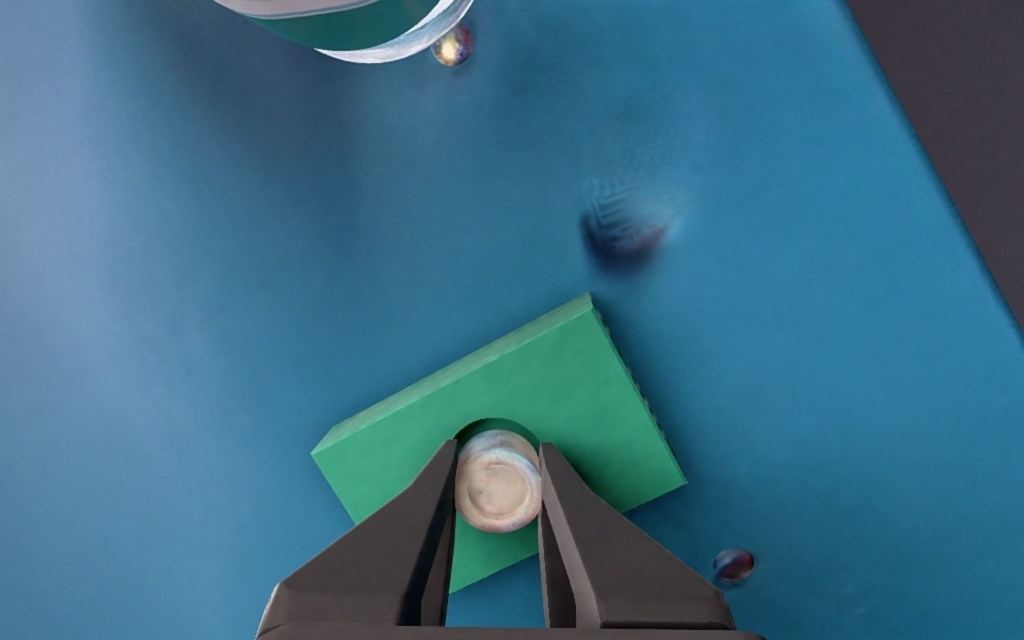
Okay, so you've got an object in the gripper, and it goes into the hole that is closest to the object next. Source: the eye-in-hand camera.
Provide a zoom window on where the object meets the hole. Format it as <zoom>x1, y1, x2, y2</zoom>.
<zoom>410, 340, 630, 560</zoom>
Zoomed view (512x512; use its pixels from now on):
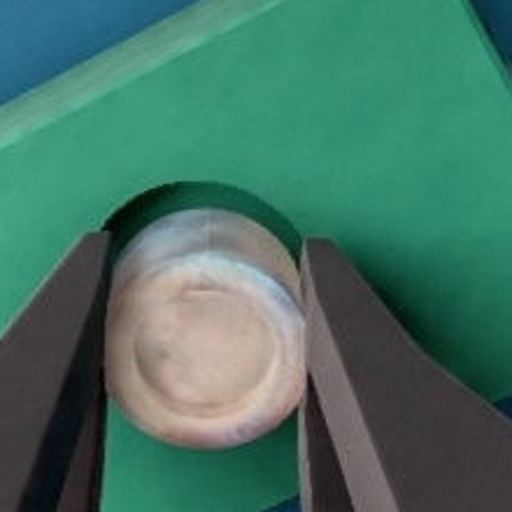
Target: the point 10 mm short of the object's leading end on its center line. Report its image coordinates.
(206, 340)
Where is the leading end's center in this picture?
(205, 300)
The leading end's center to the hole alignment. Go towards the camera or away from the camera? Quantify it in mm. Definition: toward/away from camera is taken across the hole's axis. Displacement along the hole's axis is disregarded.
0.8 mm away
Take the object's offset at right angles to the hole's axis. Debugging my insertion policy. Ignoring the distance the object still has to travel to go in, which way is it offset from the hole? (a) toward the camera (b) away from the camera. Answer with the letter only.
a
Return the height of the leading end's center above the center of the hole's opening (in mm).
3.1
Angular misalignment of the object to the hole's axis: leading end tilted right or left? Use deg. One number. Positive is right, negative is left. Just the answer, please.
-4.6
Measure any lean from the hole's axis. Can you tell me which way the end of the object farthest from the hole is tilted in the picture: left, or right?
Right
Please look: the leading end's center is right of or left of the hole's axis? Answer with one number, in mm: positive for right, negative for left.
0.5
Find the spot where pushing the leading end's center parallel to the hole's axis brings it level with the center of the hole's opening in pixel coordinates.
(207, 288)
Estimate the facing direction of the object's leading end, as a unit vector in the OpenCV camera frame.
[-0.03, -0.21, 0.98]
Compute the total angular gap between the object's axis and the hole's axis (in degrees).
4.7
